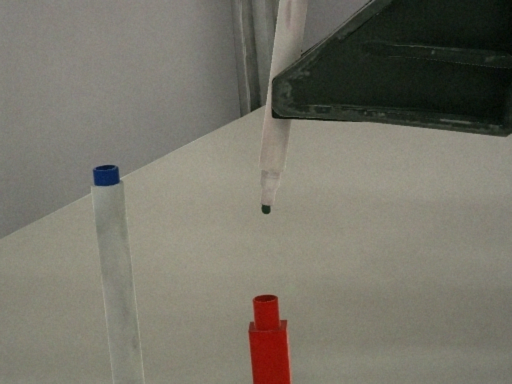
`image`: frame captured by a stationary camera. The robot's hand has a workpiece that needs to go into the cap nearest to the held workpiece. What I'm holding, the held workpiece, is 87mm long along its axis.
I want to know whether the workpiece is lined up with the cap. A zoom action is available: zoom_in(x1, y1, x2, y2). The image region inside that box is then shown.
zoom_in(140, 40, 410, 310)
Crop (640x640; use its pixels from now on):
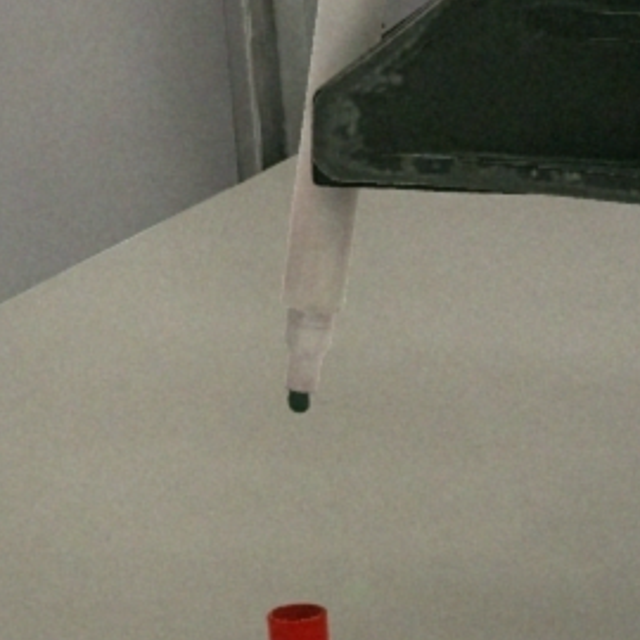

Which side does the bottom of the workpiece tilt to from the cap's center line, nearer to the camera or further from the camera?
nearer

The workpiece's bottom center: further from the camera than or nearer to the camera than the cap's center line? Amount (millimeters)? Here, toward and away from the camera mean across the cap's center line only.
1 mm further

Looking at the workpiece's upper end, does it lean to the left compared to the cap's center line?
no

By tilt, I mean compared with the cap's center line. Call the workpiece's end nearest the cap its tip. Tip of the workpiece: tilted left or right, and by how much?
Left by 12.2°

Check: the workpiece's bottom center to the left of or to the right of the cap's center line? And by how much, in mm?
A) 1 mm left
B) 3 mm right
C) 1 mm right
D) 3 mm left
B

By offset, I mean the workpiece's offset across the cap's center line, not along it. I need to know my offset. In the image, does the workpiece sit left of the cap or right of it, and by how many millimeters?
Right of it, 3 mm
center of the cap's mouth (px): [296, 612]
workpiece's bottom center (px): [297, 413]
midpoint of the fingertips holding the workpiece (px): [316, 58]
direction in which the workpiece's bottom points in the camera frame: [-0.13, 0.98, 0.17]
